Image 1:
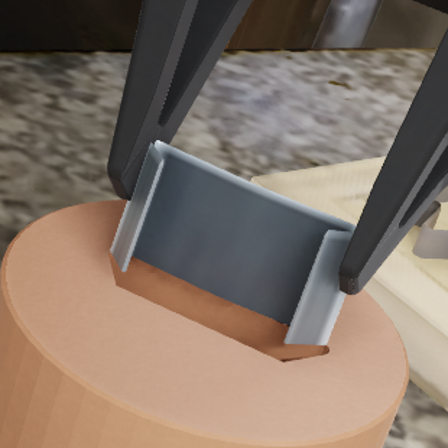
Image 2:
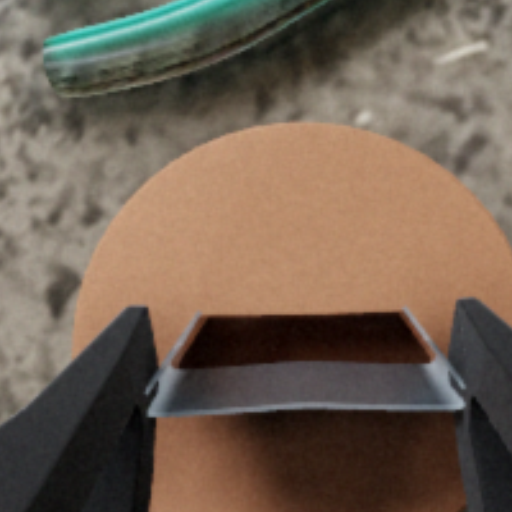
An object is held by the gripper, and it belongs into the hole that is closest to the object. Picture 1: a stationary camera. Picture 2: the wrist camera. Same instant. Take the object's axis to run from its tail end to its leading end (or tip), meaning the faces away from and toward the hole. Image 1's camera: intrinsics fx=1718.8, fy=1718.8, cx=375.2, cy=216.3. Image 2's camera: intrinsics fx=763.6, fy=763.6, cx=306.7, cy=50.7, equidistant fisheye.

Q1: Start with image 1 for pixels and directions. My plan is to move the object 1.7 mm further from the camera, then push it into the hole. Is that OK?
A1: Not yet. Swing the object's tail end 12 degrees nearer to the camera, pivoting on its leading end. Then make that move, and slide it straight in.
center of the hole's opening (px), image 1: (211, 310)
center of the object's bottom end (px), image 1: (212, 300)
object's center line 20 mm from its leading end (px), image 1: (247, 206)
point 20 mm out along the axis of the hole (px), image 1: (240, 224)
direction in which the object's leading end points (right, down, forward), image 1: [-0.35, 0.90, 0.25]
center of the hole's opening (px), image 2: (303, 351)
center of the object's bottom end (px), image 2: (302, 341)
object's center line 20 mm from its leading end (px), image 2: (304, 375)
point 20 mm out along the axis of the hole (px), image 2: (301, 358)
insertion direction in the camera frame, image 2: [0.01, 0.33, 0.94]
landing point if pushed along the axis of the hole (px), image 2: (302, 341)
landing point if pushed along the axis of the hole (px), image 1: (208, 313)
